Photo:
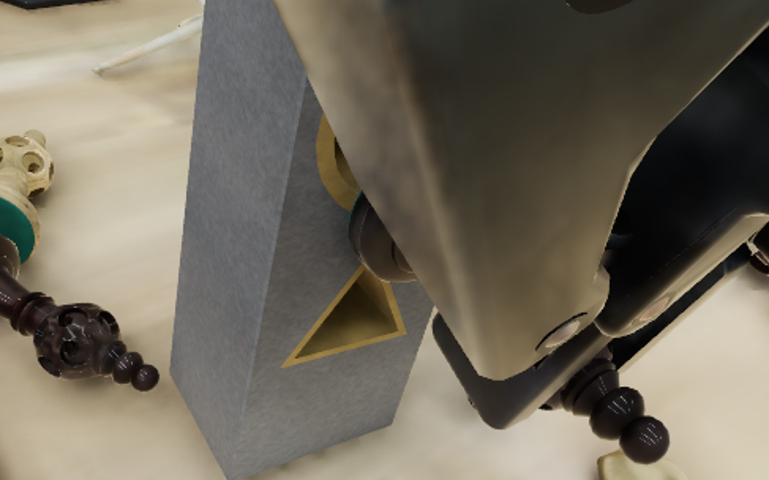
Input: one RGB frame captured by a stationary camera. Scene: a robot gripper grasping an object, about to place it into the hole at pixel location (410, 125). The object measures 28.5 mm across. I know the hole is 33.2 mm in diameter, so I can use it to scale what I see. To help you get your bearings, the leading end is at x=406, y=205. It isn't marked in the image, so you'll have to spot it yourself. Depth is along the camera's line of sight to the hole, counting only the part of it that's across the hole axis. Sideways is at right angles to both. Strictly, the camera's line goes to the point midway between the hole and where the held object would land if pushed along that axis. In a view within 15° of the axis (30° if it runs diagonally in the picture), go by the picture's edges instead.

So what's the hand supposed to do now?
Move the object 12.0 mm up in the image and 12.4 mm closer to the camera. Then guide it straight in.
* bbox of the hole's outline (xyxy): [334, 39, 480, 200]
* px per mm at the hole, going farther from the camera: 3.7
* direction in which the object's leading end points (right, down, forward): [-0.55, -0.61, 0.58]
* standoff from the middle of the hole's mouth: 2.0 mm
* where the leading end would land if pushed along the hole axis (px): x=400, y=200
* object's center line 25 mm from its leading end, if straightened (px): x=482, y=280
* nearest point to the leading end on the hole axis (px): x=416, y=130
